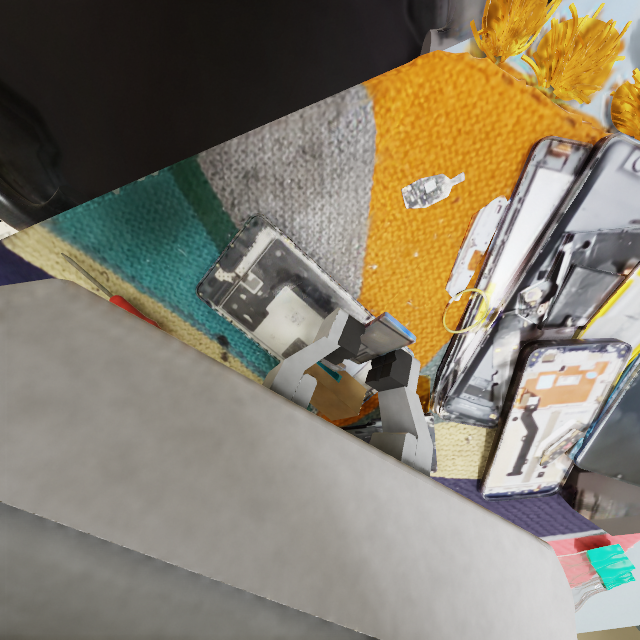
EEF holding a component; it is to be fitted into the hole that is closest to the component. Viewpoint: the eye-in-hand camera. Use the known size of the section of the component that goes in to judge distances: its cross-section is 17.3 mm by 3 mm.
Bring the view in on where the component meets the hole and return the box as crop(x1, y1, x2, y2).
crop(300, 290, 430, 420)
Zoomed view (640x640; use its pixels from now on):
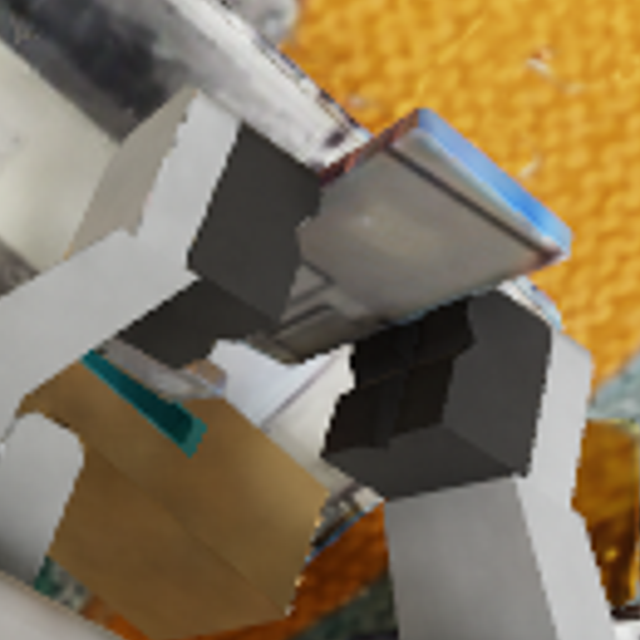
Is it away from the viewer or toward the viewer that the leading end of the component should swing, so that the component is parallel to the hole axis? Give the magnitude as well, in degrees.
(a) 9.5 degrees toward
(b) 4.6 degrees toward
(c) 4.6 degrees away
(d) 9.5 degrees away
a
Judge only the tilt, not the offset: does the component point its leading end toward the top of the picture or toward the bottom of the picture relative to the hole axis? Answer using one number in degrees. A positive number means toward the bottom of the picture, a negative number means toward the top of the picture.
-0.3
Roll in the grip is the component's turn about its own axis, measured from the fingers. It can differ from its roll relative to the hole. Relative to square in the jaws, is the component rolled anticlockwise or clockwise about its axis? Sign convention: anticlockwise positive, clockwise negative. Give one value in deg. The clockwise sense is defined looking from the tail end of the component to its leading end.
-0.5
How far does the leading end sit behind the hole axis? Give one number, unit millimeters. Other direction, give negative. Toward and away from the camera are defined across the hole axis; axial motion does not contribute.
-3.6
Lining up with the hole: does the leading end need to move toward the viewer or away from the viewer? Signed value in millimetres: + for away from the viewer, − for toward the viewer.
+3.6
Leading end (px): [128, 366]
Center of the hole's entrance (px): [137, 388]
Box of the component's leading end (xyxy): [80, 330, 176, 402]
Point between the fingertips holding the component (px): [354, 226]
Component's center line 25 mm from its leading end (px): [234, 315]
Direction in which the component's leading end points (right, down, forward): [-0.44, 0.37, 0.82]
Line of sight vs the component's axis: 30.5 degrees
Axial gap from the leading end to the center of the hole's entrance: 4.5 mm
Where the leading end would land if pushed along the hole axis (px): [108, 376]
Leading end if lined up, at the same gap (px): [158, 379]
